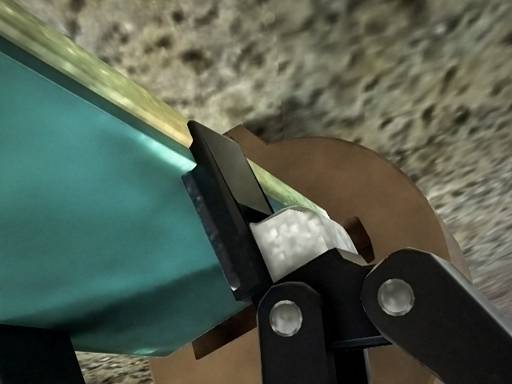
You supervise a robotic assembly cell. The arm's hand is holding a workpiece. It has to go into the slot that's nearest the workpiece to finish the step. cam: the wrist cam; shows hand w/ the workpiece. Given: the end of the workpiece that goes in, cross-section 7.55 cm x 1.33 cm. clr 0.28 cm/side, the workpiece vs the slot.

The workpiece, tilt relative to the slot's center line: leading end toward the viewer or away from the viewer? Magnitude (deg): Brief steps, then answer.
Leading end at (243, 288)
50 mm back along its center line: (135, 257)
If it were straight, that would be at (137, 245)
The difference has a component of 2.7 px toward the viewer
At about 2.68 px/mm, that's 2.7 / 2.68 = 1.0 mm
Its tail end leans asin(1.0 / 50) = 1° that way, so its leading end points away from the viewer
Final answer: away, 1°
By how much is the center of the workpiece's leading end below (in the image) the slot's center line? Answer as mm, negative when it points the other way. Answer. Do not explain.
+3.7
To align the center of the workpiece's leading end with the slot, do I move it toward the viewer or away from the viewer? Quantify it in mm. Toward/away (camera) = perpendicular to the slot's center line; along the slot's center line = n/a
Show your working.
Leading end at (243, 288), slot at (273, 289)
Gap along the axis ≈ 23.1 mm
Pushed straight in, it lands at (277, 302)
Its miss has a component of 8.0 px toward the viewer
Scale that way ≈ 2.32 px/mm
Offset = 8.0 / 2.32 = 3.4 mm
Final answer: away, 3.4 mm
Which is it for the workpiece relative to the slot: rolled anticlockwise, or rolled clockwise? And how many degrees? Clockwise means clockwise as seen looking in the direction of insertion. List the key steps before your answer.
Across its leading end, its midline runs from (236, 271) to (250, 306)
Matched to the slot, that would run from (237, 271) to (249, 306)
So it's rolled about 1° anticlockwise
Final answer: anticlockwise, 1°
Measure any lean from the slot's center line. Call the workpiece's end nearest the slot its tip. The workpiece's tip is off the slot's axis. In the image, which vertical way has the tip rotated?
Up
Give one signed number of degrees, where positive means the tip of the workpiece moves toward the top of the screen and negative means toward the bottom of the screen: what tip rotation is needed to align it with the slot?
-3
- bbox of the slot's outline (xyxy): [186, 216, 374, 359]
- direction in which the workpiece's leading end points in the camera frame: [0.53, 0.30, 0.79]
